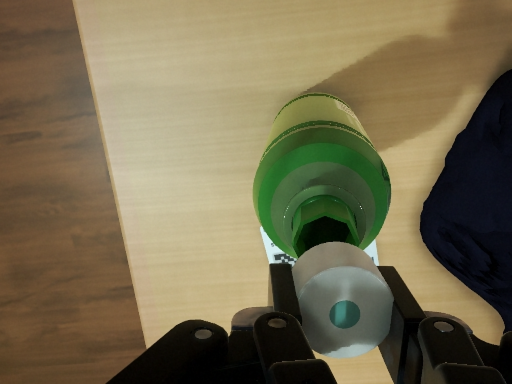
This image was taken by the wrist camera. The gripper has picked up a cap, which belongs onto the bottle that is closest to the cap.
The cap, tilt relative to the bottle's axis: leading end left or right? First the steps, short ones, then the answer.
Leading end at (333, 283)
20 mm back along its center line: (344, 313)
If it were straight, that would be at (336, 316)
The difference has a component of 7.8 px right
At about 3.47 px/mm, that's 7.8 / 3.47 = 2.2 mm
Its back end leans asin(2.2 / 20) = 6° that way, so its leading end points left
Final answer: Left
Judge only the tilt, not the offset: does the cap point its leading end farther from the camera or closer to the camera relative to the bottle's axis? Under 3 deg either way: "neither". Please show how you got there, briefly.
If it were straight, the cap would be seen about 28° from end-on
It's seen about 27° from end-on
Its back end leans 28 - 27 = 1° closer to the camera, so its leading end points farther from the camera
Final answer: neither
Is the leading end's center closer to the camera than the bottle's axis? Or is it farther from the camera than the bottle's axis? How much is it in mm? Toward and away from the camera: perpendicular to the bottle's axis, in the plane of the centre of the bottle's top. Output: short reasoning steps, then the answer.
Leading end at (333, 283), bottle at (325, 243)
Gap along the axis ≈ 21.2 mm
Pushed straight on, it lands at (330, 256)
Its miss has a component of 12.9 px farther from the camera
Scale that way ≈ 2.5 px/mm
Offset = 12.9 / 2.5 = 5.2 mm
Final answer: 5.2 mm farther
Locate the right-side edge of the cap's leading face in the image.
(378, 277)
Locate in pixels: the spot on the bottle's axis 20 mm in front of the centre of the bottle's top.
(327, 268)
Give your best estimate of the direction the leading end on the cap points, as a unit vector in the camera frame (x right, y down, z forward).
[-0.02, -0.26, 0.96]
